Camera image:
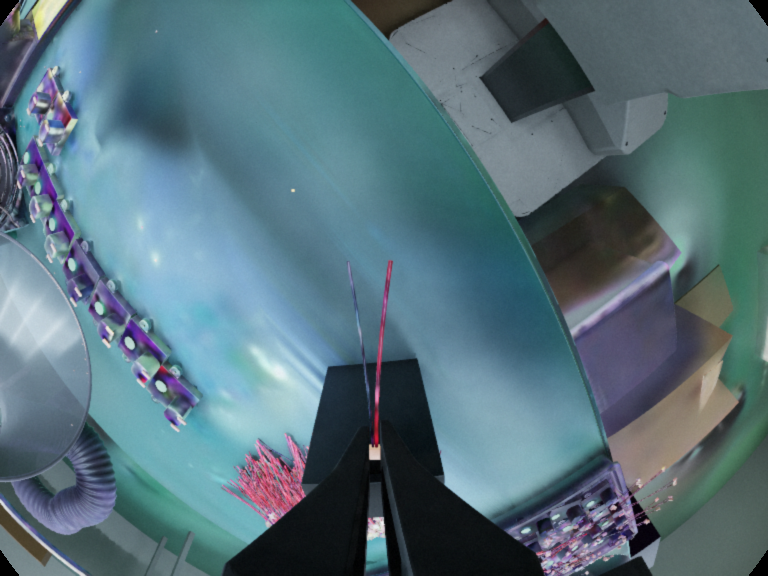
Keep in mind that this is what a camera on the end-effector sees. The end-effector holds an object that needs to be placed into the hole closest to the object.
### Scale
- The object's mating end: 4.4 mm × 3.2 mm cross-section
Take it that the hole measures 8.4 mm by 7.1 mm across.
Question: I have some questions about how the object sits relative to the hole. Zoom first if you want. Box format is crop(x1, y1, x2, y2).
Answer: crop(330, 400, 440, 510)
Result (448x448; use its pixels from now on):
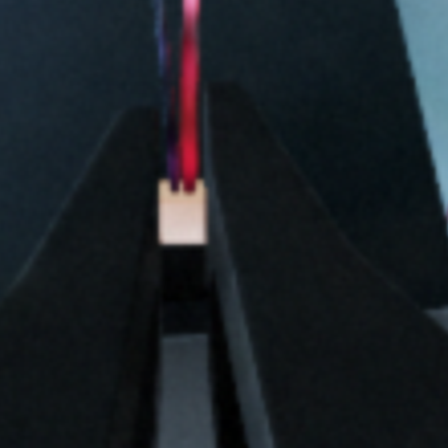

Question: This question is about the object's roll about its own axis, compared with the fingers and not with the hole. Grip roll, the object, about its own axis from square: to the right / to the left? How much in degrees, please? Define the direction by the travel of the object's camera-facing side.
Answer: Can't tell exactly from this view: somewhere between 15° left and 14° right. I'd look again from closer, or from another side.

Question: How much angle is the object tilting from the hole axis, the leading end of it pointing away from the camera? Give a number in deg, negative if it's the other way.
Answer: 0

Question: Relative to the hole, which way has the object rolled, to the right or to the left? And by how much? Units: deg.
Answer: Can't tell exactly from this view: probably between 14° left and 14° right. I'd look again from closer, or from another side.

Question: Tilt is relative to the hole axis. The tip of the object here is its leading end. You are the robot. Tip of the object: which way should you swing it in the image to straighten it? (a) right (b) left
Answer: a

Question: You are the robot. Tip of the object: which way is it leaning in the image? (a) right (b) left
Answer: b

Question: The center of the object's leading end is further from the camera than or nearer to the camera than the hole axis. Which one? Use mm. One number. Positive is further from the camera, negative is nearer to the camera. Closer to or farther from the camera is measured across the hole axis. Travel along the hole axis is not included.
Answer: -1.8

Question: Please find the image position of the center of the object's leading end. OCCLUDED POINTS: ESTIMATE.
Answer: (183, 233)

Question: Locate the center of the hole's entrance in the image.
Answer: (186, 273)

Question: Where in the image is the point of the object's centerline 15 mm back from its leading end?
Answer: (181, 115)

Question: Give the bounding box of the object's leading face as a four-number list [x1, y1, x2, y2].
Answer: [159, 221, 208, 246]

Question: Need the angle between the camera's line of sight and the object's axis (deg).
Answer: 43

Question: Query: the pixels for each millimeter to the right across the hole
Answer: 10.5

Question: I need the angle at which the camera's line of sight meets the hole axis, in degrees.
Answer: 41

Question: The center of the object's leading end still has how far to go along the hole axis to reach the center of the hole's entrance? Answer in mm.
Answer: 7.9 mm

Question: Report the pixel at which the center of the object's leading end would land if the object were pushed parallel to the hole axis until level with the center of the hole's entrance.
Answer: (193, 286)

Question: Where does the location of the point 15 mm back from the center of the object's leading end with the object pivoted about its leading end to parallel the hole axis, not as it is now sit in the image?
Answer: (163, 118)

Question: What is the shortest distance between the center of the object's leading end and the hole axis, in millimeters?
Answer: 1.8
